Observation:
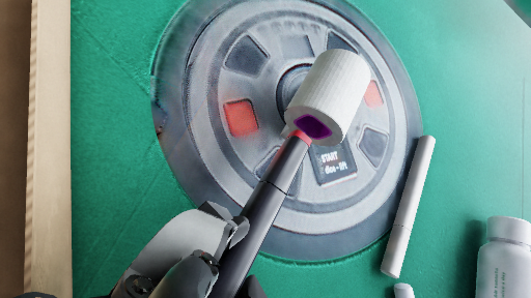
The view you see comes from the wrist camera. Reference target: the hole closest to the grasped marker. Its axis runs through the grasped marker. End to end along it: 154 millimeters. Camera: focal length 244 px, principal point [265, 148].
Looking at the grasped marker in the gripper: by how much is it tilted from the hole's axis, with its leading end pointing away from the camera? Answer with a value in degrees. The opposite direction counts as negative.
2

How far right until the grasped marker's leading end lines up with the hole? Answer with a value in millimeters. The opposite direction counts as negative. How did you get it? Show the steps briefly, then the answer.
Leading end at [300, 136], hole at [312, 127]
Gap along the axis ≈ 9.9 mm
Pushed straight in, it lands at [307, 123]
Its miss has a component of 5.9 px left
Scale that way ≈ 1.65 px/mm
Offset = 5.9 / 1.65 = 3.6 mm
Final answer: 3.6

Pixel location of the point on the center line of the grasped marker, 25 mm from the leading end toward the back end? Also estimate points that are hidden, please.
[282, 171]

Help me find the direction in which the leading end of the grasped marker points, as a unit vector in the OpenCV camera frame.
[0.47, -0.79, 0.40]

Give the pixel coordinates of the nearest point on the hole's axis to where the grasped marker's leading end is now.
[305, 140]

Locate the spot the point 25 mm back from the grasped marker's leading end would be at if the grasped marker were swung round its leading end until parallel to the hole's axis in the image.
[281, 171]
